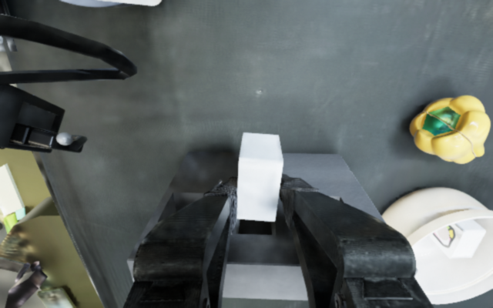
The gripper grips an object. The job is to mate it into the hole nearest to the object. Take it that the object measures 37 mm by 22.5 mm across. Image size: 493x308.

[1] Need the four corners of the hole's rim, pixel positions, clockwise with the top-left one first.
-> [239, 194], [272, 194], [276, 235], [235, 233]

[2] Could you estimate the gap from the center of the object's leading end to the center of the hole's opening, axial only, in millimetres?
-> 8.6

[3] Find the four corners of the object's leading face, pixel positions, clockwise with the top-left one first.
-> [240, 183], [272, 186], [274, 223], [235, 220]

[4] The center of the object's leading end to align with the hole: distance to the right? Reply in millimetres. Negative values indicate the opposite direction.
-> +0.1

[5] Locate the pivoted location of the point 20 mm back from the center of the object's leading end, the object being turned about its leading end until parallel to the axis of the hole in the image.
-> [256, 174]

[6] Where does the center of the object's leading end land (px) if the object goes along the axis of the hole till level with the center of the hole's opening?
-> [255, 212]

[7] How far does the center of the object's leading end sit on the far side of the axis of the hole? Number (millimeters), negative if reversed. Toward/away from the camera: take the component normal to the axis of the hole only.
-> 0.0

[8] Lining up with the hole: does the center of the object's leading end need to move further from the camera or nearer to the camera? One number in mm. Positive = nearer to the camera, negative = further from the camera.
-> 0.0

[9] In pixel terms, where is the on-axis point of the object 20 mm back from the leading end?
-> [258, 174]

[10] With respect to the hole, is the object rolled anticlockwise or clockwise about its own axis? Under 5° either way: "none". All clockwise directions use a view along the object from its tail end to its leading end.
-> none

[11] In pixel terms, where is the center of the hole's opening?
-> [255, 212]

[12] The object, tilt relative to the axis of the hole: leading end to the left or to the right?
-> left

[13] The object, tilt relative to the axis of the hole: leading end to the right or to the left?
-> left

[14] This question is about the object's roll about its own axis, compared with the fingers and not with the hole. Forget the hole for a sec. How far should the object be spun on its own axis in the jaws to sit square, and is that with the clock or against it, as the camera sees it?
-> 3 degrees against the clock

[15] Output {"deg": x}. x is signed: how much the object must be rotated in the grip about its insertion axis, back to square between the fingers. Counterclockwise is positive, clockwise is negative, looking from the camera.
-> {"deg": 3}

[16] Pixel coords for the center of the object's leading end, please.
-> [255, 201]

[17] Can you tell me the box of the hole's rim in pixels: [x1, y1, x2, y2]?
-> [235, 194, 276, 235]

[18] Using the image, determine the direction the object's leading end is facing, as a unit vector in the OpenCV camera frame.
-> [-0.06, 0.89, 0.45]
